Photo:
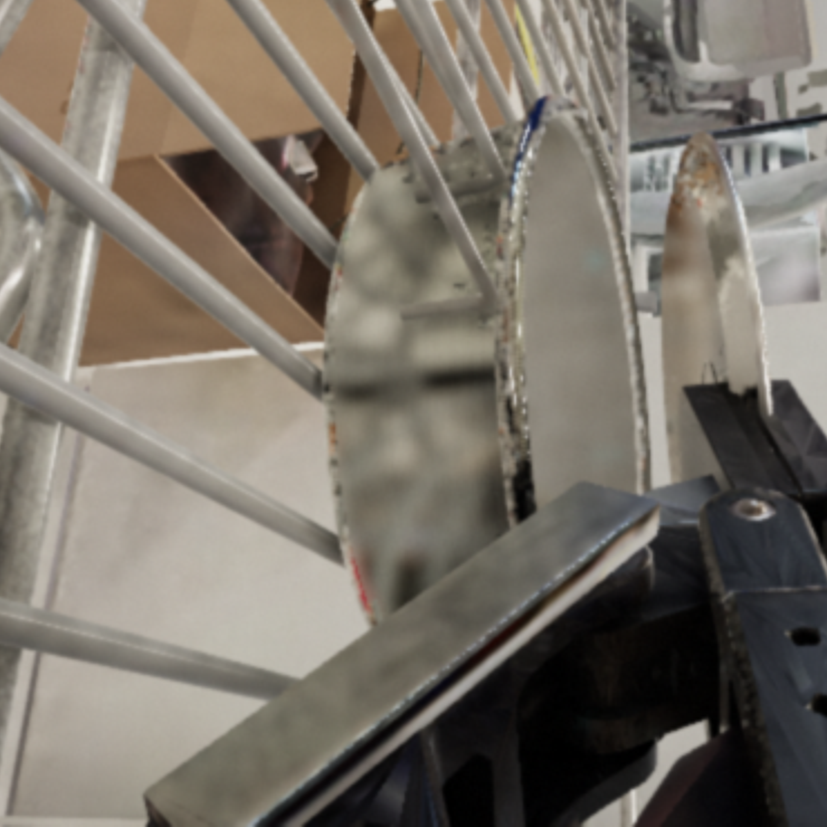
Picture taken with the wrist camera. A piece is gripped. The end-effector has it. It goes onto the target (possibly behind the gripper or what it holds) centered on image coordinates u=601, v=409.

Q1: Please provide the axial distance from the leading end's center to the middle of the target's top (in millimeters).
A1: 11 mm

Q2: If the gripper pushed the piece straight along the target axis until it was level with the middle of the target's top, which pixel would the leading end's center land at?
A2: x=629, y=416

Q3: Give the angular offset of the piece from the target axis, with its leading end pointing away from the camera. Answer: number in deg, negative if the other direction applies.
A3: -14

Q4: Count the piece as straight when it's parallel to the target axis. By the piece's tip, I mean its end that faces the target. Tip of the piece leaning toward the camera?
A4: Yes

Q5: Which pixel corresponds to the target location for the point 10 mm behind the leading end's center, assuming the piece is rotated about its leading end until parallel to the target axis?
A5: x=748, y=408

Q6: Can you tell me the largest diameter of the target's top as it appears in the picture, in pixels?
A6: 644 px

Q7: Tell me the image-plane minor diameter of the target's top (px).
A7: 124 px

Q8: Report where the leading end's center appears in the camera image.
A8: x=691, y=411

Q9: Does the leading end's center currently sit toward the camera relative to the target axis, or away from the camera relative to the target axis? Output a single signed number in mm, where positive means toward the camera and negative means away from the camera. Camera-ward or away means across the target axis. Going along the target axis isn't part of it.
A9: -26

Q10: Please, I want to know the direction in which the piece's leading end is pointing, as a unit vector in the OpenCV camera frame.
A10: [-1.00, 0.06, 0.01]
